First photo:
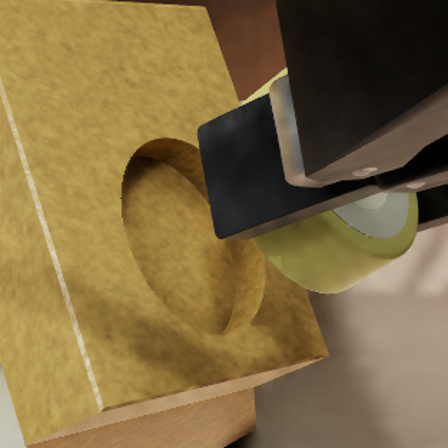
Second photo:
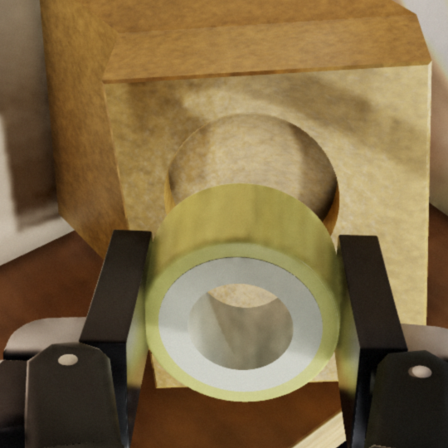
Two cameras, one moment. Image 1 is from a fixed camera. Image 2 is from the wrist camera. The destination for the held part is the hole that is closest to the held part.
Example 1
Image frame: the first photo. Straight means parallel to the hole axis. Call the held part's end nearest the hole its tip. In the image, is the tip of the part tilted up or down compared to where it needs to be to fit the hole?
down
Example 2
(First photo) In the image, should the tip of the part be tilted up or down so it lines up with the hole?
up
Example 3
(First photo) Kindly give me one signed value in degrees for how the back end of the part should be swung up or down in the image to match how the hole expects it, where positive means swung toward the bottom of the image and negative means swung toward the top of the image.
+5°
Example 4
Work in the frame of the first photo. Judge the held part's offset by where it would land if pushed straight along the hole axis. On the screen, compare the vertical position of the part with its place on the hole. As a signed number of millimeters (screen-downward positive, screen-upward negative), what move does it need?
-2.8 mm
